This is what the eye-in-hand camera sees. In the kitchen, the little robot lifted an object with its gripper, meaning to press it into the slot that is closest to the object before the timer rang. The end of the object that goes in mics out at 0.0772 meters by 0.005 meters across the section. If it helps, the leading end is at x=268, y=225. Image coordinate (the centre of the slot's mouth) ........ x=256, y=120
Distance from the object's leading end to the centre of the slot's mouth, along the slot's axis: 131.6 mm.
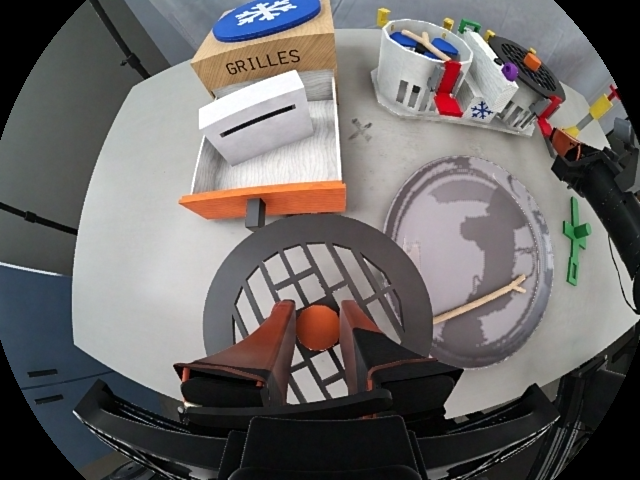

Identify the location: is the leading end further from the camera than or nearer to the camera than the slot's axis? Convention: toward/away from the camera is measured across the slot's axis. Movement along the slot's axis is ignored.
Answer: Nearer
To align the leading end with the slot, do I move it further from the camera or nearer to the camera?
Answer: Further
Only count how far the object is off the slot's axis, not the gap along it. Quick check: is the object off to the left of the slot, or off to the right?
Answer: It's off to the left.
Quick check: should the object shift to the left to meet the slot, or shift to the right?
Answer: It should shift to the right.
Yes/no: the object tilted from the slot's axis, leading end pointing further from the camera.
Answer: Yes
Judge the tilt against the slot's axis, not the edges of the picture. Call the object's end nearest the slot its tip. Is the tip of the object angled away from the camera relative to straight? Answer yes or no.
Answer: yes
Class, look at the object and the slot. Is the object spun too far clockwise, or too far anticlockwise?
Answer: clockwise
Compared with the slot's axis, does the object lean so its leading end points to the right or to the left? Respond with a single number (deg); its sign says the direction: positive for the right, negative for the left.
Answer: -8
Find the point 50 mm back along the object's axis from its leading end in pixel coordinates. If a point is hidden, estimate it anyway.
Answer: x=300, y=291
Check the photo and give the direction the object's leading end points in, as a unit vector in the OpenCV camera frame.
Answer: [-0.45, -0.84, 0.30]
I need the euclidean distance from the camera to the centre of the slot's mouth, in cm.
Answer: 25.9 cm
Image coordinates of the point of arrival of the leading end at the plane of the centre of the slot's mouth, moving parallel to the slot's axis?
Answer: x=240, y=102
